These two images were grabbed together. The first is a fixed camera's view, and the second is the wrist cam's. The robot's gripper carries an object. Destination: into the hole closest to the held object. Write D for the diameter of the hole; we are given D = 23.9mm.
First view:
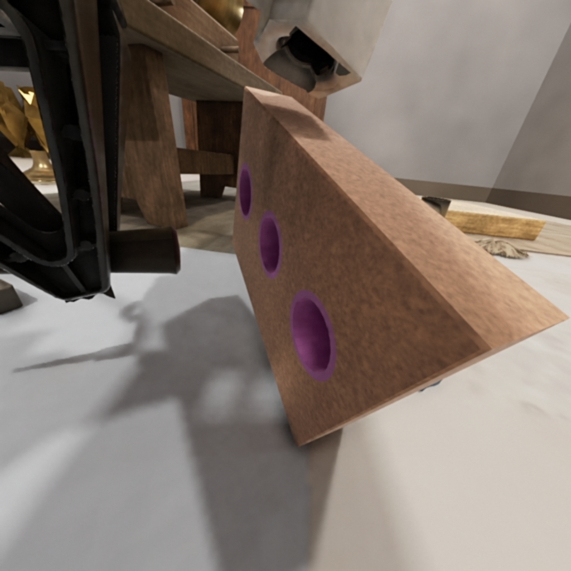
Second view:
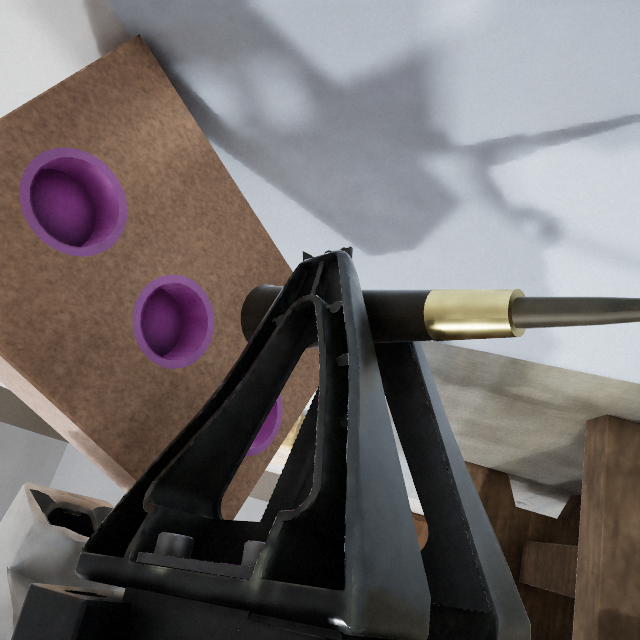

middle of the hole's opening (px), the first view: (268, 245)
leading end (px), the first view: (180, 250)
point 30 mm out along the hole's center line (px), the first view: (194, 249)
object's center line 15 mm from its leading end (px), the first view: (135, 251)
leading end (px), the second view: (262, 319)
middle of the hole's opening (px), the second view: (175, 321)
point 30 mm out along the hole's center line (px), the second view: (238, 318)
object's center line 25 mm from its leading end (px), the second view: (331, 317)
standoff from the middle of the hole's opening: 35 mm
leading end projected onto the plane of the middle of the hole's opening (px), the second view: (188, 322)
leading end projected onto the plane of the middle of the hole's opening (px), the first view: (265, 246)

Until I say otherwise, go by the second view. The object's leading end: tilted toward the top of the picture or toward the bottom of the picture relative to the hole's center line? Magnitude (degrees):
up, 1 degree

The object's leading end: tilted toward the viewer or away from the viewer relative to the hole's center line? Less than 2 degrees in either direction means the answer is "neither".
neither

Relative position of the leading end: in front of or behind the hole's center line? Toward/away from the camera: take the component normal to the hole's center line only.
behind

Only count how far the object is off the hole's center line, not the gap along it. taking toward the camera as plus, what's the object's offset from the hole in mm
-4 mm
